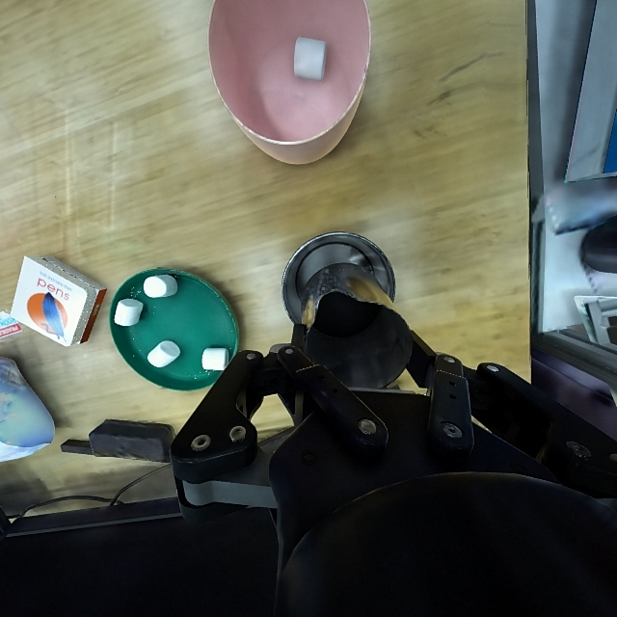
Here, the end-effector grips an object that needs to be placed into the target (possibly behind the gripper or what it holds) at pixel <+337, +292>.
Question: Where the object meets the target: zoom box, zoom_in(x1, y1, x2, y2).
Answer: zoom_in(190, 140, 440, 390)
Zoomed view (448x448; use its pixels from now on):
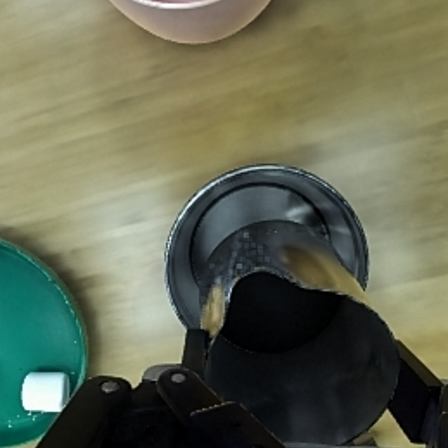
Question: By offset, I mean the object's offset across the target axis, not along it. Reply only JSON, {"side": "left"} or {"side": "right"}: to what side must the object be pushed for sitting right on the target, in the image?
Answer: {"side": "left"}
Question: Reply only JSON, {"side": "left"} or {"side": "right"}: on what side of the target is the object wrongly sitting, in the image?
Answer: {"side": "right"}
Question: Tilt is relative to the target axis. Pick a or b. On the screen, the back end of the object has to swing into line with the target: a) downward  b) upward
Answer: b
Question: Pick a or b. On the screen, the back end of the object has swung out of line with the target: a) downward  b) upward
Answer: a
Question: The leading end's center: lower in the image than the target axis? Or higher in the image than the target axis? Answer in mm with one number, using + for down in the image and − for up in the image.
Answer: +9
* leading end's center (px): (272, 292)
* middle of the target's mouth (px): (265, 272)
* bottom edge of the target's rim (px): (261, 363)
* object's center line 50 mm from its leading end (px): (285, 333)
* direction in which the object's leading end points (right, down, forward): [0.02, -0.38, 0.92]
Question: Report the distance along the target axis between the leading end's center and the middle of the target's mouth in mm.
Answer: Unclear from nearly end-on: about 0 to 19 mm. A side view would help.
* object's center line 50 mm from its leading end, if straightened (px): (282, 321)
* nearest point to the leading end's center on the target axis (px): (266, 275)
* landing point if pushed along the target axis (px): (271, 288)
